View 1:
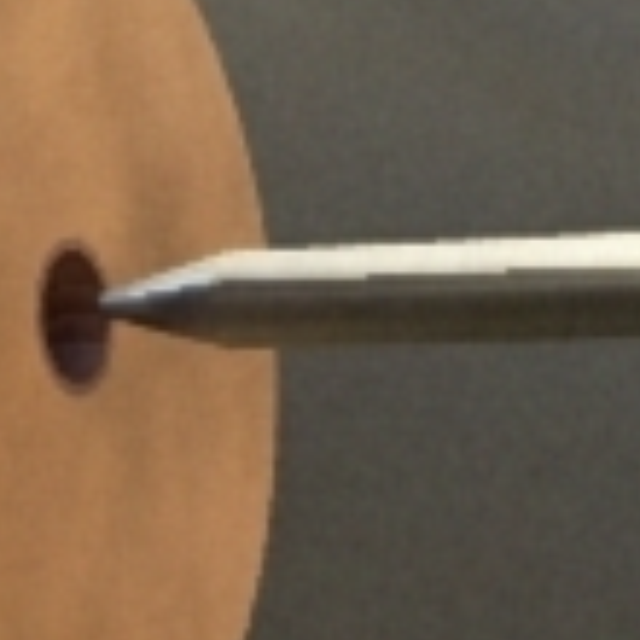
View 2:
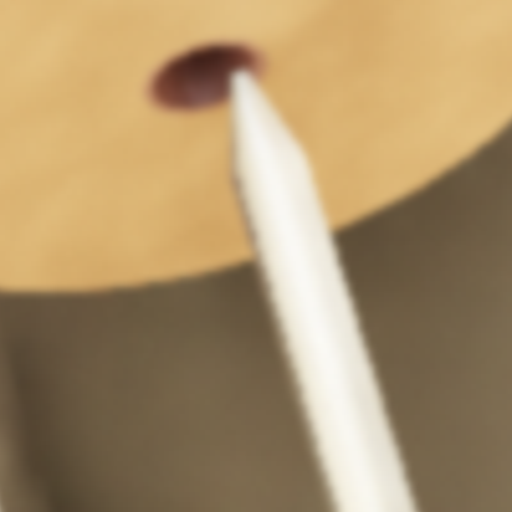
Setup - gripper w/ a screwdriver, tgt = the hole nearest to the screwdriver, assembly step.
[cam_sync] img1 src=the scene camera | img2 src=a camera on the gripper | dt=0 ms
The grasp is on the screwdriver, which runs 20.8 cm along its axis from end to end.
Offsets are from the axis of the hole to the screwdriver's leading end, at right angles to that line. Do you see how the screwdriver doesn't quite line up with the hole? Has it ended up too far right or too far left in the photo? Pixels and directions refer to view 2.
It's ended up too far right.
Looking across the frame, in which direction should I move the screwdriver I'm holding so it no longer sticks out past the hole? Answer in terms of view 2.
To the left.
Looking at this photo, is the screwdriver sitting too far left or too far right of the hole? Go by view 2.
It's sitting too far right.
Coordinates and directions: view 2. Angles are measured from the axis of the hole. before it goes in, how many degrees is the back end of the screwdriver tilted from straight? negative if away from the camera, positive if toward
-3.8°
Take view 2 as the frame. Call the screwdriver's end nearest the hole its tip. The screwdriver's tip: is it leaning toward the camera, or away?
toward
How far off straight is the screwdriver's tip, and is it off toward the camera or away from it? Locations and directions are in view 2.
3.8°, toward the camera
